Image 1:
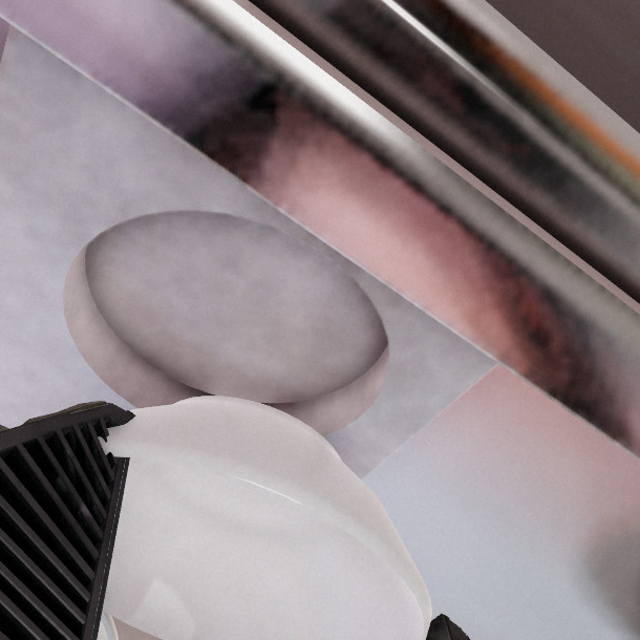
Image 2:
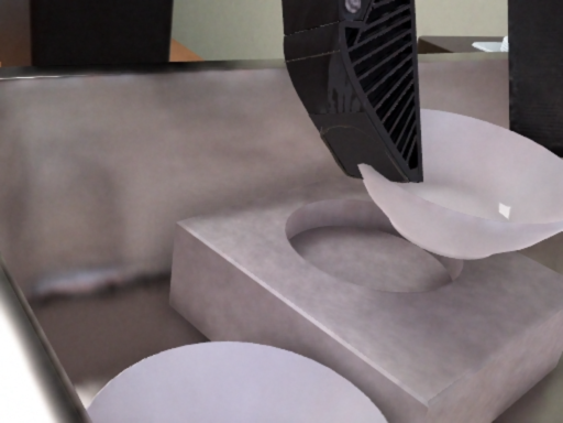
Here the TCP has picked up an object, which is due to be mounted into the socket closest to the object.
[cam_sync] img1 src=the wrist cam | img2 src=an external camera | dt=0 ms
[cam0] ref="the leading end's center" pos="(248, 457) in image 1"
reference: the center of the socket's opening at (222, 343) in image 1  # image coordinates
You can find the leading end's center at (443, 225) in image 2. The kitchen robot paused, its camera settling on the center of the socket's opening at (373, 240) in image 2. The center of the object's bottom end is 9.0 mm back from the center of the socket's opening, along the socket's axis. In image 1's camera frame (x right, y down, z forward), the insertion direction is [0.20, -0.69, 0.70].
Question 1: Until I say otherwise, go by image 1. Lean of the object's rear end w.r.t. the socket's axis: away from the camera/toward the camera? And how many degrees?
4° away
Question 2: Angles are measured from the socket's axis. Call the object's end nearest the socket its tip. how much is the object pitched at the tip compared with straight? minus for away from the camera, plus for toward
+4°
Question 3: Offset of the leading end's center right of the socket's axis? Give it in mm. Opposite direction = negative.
10.1
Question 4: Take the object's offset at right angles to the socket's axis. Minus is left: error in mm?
10.1 mm
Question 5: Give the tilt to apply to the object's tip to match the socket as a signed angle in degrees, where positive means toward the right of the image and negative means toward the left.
-3°
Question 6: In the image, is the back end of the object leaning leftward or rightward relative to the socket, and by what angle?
Leftward, 3°
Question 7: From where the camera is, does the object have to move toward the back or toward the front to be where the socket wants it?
front
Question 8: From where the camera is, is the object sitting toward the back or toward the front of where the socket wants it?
back
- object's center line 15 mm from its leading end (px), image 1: (224, 531)
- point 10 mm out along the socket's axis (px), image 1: (207, 387)
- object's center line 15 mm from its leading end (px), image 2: (458, 184)
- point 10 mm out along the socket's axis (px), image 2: (380, 212)
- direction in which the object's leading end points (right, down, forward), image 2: [-0.17, 0.84, 0.52]
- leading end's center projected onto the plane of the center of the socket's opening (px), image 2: (436, 249)
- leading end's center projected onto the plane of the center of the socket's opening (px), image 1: (258, 418)
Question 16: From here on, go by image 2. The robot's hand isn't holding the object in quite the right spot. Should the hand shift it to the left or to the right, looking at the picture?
It should shift it to the left.
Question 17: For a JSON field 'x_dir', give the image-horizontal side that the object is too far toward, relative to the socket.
right
